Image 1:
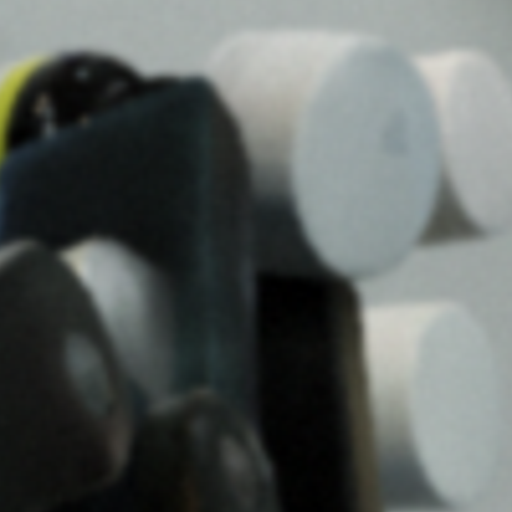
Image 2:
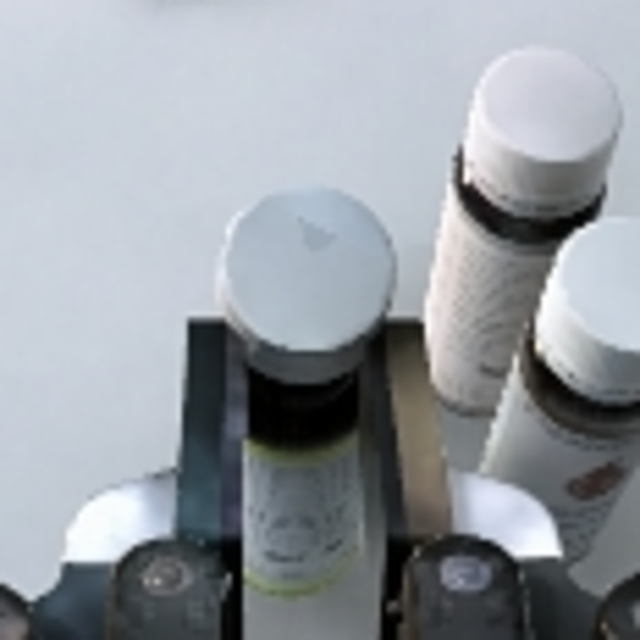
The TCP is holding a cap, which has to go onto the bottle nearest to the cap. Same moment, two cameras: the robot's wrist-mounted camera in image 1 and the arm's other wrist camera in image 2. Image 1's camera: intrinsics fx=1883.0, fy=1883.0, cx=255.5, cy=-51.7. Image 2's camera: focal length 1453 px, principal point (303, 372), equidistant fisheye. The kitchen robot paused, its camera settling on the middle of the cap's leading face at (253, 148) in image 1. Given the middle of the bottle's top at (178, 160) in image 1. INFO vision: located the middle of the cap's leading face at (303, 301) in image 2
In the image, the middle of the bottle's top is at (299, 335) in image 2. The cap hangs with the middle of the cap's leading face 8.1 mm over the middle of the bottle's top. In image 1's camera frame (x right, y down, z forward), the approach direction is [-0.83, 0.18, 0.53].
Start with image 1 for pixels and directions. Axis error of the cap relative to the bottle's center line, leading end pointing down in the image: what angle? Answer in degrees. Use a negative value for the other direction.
-10
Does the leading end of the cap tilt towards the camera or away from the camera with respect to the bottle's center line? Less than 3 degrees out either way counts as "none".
Away
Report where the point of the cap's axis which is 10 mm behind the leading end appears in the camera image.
(338, 156)
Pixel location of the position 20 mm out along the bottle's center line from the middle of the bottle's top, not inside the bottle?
(363, 132)
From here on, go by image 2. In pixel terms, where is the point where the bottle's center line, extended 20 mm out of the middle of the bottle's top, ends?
(303, 251)
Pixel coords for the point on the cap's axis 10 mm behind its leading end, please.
(306, 275)
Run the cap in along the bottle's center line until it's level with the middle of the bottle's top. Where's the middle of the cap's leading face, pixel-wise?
(301, 333)
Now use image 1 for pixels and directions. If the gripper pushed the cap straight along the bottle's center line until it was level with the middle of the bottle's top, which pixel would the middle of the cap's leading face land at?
(180, 159)
